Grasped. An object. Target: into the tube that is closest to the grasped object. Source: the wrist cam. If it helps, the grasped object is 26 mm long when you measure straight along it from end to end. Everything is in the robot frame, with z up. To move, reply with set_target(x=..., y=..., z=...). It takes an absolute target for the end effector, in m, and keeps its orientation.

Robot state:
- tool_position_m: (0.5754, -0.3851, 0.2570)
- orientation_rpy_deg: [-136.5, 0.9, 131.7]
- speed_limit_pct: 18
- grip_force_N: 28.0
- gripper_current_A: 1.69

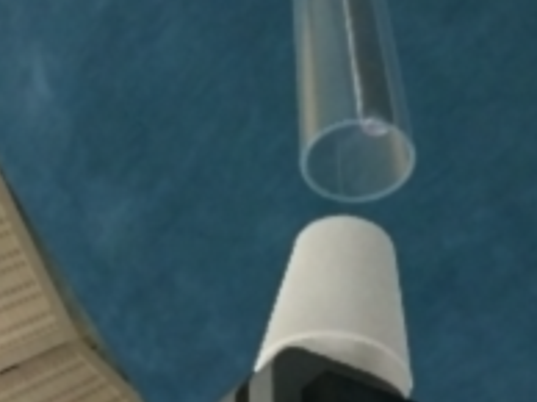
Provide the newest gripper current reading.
1.69 A
